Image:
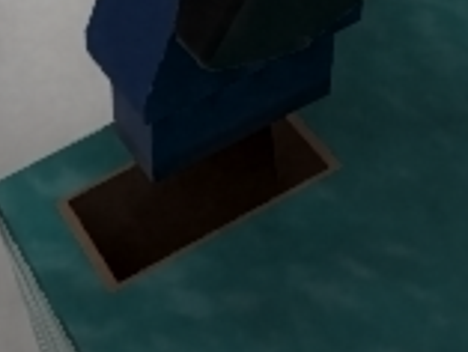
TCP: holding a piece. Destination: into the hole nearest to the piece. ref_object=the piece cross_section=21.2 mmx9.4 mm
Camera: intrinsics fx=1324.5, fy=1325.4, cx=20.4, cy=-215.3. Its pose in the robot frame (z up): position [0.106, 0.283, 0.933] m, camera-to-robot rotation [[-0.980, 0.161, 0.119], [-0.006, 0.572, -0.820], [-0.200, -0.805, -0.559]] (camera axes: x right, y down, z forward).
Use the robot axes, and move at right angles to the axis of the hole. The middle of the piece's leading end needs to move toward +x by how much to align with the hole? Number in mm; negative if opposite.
+3.5
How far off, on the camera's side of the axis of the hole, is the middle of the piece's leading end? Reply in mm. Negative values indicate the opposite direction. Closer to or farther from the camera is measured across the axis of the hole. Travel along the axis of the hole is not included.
+0.5
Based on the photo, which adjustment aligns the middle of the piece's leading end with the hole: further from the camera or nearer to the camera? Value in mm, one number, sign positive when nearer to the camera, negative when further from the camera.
-0.5
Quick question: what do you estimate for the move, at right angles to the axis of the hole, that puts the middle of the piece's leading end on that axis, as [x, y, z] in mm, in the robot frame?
[3.5, -0.4, 0.0]
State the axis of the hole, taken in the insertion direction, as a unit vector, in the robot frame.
[0.00, 0.00, -1.00]
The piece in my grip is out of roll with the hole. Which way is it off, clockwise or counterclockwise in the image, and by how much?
Counterclockwise, by 2.9°.
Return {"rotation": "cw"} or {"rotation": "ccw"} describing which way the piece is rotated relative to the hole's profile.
{"rotation": "ccw"}
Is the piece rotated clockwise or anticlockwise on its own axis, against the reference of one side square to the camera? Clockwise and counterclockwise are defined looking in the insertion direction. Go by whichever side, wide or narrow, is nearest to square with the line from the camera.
anticlockwise
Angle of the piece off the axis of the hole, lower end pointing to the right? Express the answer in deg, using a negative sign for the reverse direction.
-6.8
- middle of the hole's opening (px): (196, 184)
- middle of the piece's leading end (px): (222, 112)
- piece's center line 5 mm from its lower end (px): (223, 73)
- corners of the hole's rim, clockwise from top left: (66, 200), (267, 95), (330, 167), (118, 283)
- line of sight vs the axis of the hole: 38.1°
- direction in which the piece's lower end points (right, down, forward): [0.08, 0.80, 0.59]
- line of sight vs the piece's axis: 39.8°
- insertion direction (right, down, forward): [0.20, 0.80, 0.56]
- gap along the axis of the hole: 9.7 mm
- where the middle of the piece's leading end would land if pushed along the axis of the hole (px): (235, 183)
